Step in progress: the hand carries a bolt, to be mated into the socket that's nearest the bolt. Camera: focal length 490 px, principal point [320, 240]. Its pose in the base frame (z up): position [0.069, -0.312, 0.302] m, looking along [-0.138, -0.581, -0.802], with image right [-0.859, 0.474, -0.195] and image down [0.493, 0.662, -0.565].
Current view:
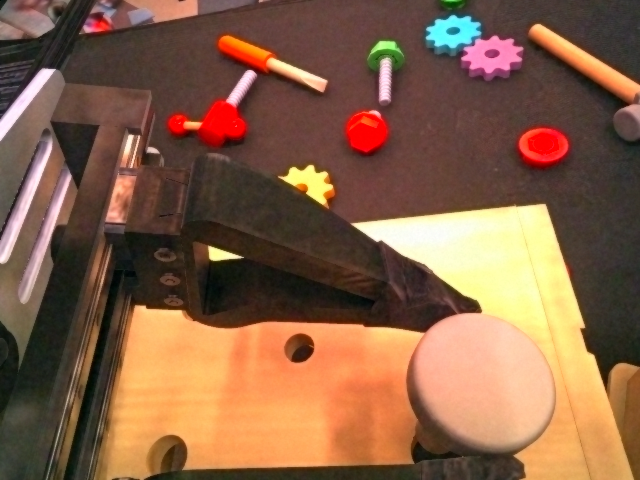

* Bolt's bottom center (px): [435, 432]
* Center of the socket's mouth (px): [436, 451]
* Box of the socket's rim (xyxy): [410, 425, 462, 478]
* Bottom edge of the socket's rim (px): [439, 478]
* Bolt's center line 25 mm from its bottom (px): [454, 411]
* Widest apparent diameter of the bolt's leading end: 46 px
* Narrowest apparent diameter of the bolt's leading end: 40 px
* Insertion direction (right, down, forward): [0.20, 0.56, 0.80]
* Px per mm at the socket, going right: 3.1
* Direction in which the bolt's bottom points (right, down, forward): [-0.01, 0.56, 0.83]
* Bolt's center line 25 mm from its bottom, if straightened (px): [435, 410]
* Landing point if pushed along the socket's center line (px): [435, 433]

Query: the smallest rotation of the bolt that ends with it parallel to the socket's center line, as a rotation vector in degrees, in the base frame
[7, 10, 0]

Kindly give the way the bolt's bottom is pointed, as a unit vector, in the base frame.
[0.17, -0.11, -0.98]

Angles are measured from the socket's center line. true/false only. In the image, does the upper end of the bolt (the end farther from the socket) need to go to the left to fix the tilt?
true

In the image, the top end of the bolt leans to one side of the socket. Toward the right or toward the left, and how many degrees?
Toward the right, 12°

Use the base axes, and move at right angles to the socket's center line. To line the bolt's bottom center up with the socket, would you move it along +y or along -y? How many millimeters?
4.4 mm +y

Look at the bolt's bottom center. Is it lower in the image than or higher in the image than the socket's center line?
Higher
